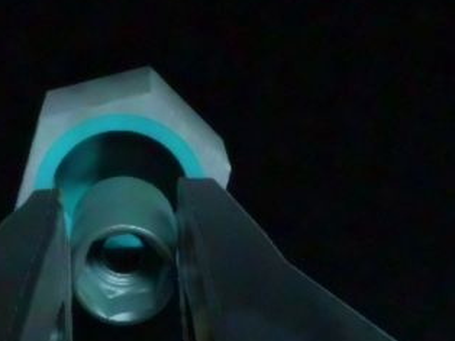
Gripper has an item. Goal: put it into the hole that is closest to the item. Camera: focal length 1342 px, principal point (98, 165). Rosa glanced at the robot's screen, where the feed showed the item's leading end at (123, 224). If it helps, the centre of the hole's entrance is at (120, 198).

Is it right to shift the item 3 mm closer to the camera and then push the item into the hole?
Not yet. Swing the item's tail end 3 degrees closer to the camera, pivoting on its leading end. Then make that move, and push it straight in.
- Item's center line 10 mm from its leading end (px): (123, 250)
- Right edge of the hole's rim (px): (190, 200)
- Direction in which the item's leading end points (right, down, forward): [0.02, -0.29, 0.96]
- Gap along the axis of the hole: 1 mm
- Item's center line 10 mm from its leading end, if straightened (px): (122, 247)
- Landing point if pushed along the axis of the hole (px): (123, 221)
